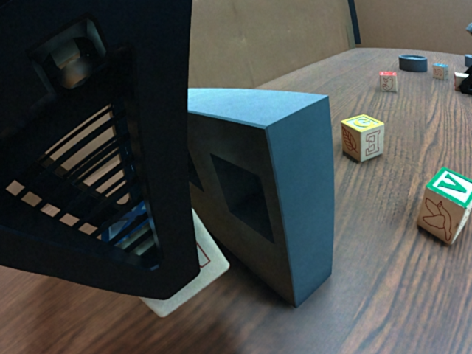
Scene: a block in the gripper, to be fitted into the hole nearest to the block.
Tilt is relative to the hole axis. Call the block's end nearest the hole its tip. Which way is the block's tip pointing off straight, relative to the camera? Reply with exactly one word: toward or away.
toward
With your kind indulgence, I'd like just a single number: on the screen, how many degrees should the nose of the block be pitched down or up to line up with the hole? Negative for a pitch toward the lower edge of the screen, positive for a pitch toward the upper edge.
-4°
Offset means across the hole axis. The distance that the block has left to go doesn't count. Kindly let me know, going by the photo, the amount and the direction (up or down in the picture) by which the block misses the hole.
Up, 2 mm
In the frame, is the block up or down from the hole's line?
It's up from the line in the frame.
